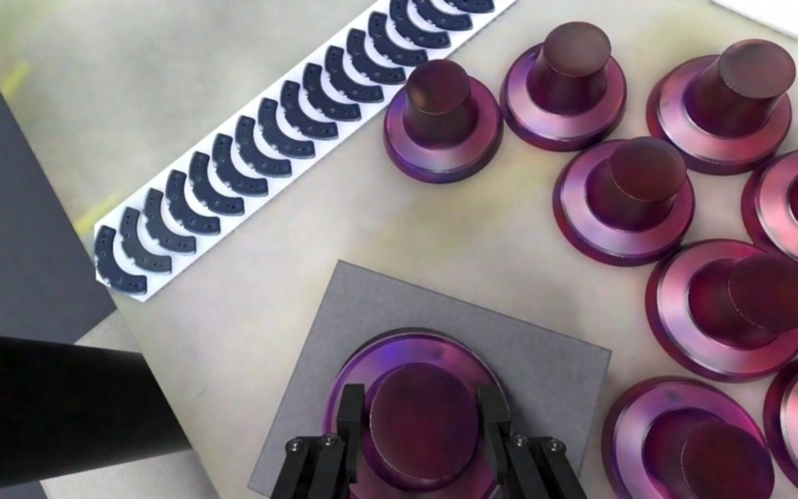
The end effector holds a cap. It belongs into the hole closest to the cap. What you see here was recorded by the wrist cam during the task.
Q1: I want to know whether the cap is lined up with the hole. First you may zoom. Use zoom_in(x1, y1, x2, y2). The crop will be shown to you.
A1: zoom_in(220, 159, 560, 499)
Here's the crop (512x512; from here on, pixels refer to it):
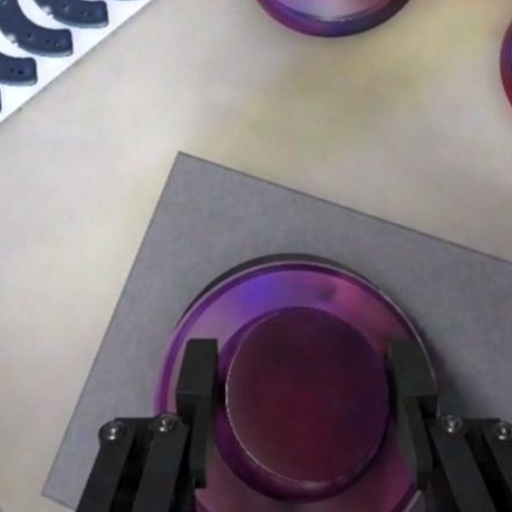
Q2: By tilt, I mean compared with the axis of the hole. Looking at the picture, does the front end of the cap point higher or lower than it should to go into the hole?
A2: lower
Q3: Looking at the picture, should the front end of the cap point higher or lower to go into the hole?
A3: higher
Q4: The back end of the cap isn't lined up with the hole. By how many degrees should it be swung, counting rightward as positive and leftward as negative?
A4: -8.8°
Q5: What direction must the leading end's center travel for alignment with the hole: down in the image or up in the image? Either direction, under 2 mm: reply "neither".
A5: Up
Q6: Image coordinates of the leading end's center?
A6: [296, 402]
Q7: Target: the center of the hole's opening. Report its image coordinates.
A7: [289, 385]
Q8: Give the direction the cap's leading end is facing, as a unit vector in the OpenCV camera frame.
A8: [-0.02, 0.38, 0.92]
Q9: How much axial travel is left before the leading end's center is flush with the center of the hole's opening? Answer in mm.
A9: Hard to tell from nearly end-on: probably 14 to 39 mm. A side view would settle it.
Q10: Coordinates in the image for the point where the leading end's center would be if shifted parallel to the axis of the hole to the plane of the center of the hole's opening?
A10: [303, 398]
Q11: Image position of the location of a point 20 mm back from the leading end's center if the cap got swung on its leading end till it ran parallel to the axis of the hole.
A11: [288, 407]
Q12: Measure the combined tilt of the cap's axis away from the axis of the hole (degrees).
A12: 10.8
